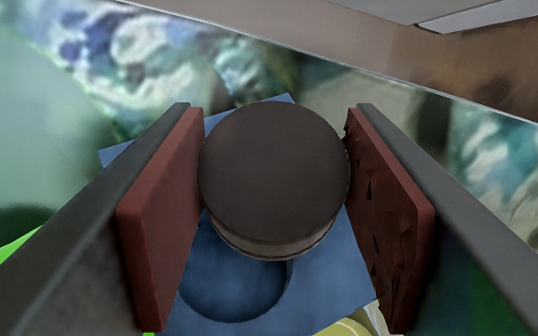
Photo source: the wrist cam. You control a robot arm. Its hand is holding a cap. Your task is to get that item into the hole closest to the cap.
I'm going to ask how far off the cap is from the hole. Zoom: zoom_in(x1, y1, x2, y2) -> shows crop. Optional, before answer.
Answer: zoom_in(130, 36, 430, 336)
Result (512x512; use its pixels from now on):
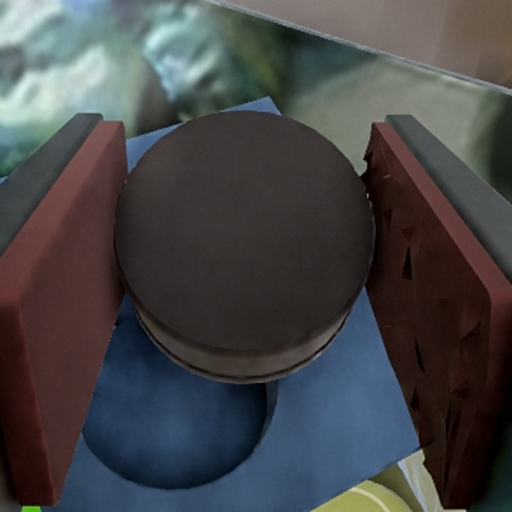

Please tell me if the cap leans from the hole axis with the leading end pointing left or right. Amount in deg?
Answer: right, 5.2°

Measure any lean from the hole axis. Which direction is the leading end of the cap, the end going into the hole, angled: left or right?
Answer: right

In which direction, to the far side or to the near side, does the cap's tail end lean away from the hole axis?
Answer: near side

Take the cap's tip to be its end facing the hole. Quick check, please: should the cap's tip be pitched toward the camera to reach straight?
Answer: Yes

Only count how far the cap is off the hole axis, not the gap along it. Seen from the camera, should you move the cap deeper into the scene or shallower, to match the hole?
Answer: Shallower

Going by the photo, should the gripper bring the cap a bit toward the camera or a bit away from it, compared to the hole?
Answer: A bit toward the camera, 12.7 mm.
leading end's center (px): x=242, y=270
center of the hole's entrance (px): x=175, y=377
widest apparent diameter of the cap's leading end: 224 px
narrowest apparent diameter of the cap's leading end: 213 px
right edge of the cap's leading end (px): x=354, y=290
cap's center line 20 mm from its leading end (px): x=243, y=218
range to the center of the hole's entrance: 10.4 cm
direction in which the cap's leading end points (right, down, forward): [0.00, 0.38, 0.93]
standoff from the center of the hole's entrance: 18.2 mm
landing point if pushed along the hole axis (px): x=229, y=314
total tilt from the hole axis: 10.2°
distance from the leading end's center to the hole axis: 14.4 mm
